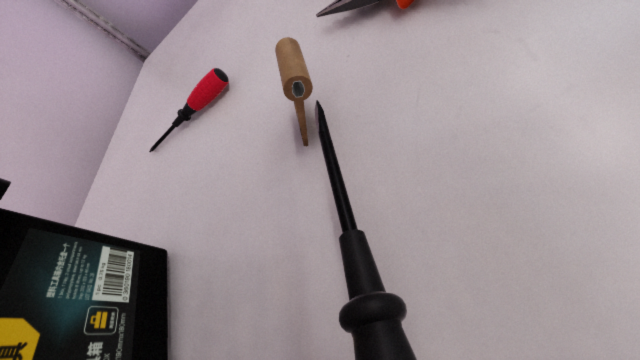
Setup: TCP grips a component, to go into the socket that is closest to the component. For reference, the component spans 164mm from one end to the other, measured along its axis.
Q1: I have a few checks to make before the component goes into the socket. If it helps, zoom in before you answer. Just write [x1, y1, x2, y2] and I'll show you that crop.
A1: [220, 20, 370, 170]
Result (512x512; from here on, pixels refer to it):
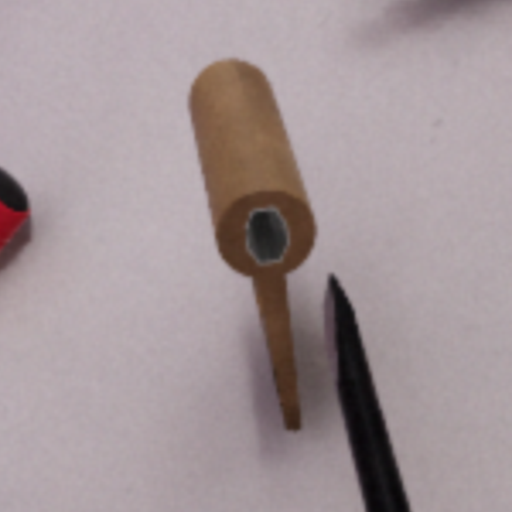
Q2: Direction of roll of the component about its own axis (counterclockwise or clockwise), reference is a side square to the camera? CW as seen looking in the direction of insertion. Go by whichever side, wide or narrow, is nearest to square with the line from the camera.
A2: Clockwise
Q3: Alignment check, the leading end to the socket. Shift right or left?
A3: Left
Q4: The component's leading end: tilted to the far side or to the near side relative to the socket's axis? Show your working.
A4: If it were straight, the component would be seen about 38° from end-on
It's seen about 34° from end-on
Its rear end leans 38 - 34 = 4° to the near side, so its leading end points to the far side
So: Far side
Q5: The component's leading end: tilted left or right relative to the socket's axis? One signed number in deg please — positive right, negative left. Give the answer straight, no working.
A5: +2
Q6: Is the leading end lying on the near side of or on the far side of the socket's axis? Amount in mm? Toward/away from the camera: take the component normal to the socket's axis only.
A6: 7.9 mm to the near side
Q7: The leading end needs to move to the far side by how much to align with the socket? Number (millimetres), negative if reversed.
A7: +7.9
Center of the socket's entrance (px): (267, 236)
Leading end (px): (328, 289)
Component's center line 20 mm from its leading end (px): (354, 384)
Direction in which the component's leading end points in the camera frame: [-0.16, -0.74, 0.65]
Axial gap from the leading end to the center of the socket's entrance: 27.3 mm
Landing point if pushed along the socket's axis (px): (293, 179)
